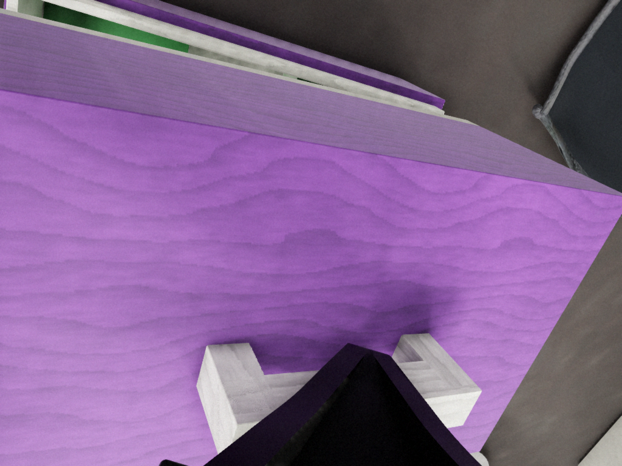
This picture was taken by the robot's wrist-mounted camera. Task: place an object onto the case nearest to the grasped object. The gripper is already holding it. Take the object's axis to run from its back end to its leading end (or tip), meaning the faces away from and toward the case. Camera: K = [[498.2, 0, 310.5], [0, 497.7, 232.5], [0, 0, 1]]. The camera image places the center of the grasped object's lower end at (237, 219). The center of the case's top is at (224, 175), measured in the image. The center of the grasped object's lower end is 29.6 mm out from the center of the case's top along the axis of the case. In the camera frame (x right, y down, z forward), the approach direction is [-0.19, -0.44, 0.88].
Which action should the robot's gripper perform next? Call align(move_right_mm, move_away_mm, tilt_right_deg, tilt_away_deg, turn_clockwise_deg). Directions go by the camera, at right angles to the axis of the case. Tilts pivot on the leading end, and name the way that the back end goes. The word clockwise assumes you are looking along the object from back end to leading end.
align(-2.7, -6.8, -13, -5, 1)
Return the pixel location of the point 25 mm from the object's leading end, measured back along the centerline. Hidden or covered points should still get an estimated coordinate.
(260, 254)
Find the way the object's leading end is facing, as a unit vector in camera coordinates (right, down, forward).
[-0.41, -0.48, 0.77]
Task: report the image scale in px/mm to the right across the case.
2.4
